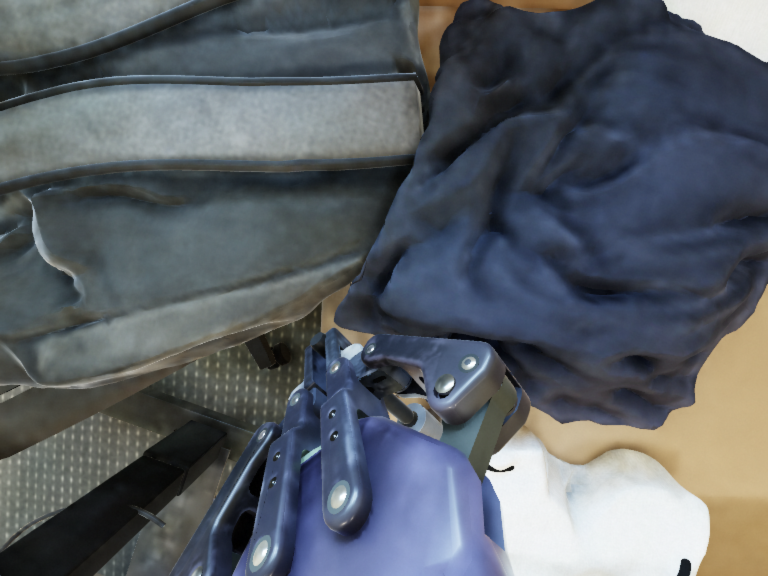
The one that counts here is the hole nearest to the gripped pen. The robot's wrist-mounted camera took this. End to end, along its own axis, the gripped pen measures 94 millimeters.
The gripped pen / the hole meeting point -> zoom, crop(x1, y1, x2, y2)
crop(340, 370, 440, 470)
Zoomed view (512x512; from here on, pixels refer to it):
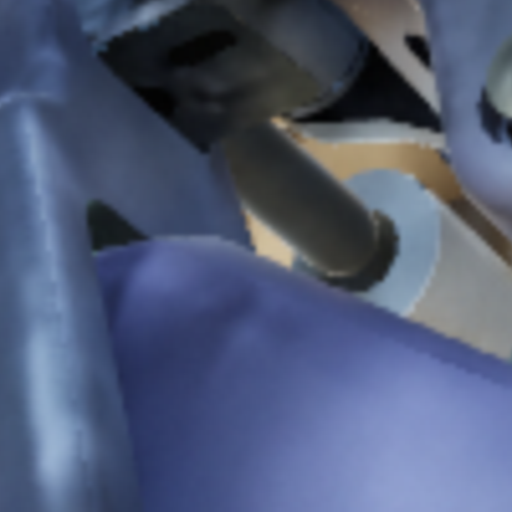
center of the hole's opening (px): (362, 251)
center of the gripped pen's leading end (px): (350, 244)
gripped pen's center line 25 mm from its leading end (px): (246, 154)
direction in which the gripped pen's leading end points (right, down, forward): [0.58, 0.67, 0.47]
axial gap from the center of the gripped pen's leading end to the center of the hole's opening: 5.4 mm
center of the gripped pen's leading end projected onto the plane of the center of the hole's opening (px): (372, 263)
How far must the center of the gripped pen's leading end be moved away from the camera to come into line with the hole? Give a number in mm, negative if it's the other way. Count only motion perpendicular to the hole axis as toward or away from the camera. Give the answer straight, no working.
2.6
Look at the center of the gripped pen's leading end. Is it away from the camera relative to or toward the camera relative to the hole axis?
toward
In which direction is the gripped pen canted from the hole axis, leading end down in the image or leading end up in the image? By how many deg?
up, 0.5°
